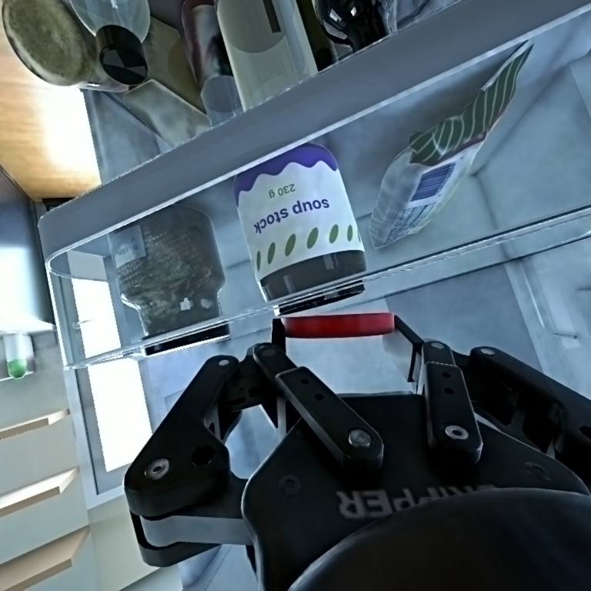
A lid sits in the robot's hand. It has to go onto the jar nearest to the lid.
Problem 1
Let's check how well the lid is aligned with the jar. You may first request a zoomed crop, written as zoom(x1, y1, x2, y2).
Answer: zoom(200, 190, 440, 430)
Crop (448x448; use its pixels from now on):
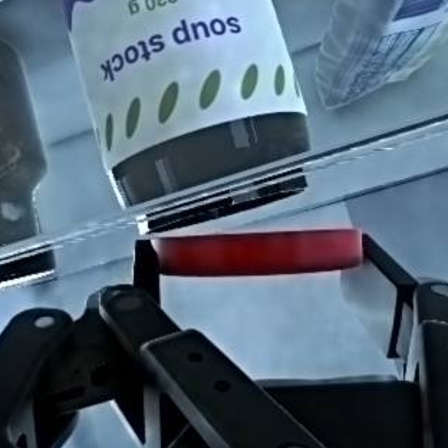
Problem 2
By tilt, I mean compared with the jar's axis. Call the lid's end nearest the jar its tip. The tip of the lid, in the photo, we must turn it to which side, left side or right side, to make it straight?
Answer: left
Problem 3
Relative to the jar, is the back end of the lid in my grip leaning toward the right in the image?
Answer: No
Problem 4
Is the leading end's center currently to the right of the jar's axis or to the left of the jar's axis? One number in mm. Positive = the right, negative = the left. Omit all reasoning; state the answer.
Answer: +7
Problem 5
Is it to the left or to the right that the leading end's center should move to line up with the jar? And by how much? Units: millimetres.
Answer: left, 7 mm
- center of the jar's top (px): (224,213)
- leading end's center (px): (252,233)
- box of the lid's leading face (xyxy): [150, 228, 361, 238]
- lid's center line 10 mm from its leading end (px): (254,265)
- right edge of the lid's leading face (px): (358,228)
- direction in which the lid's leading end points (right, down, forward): [-0.05, -1.00, 0.08]
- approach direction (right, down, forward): [-0.25, -0.96, 0.11]
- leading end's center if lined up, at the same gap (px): (231,238)
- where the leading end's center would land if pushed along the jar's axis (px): (245,206)
